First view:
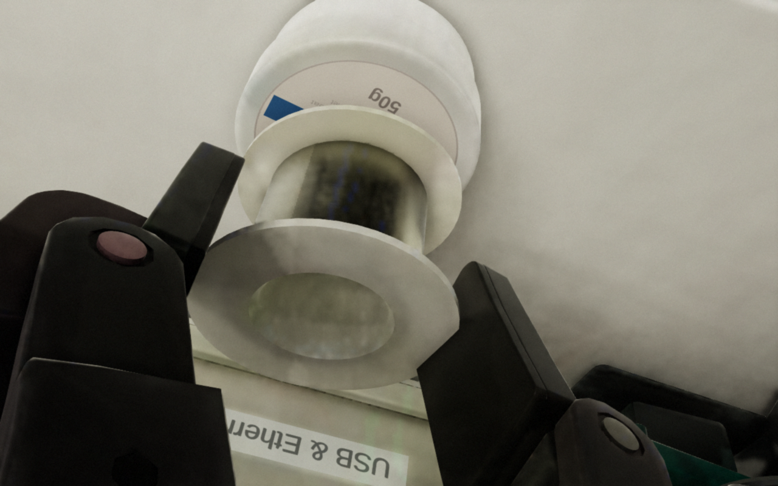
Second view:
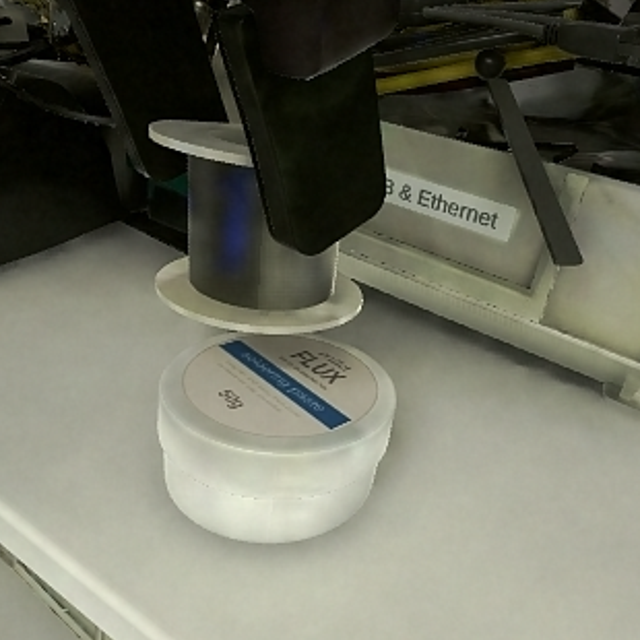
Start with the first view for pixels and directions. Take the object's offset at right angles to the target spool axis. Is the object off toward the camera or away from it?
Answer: toward
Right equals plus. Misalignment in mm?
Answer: 1 mm
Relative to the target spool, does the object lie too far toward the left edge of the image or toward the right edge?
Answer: It lies too far toward the right edge.
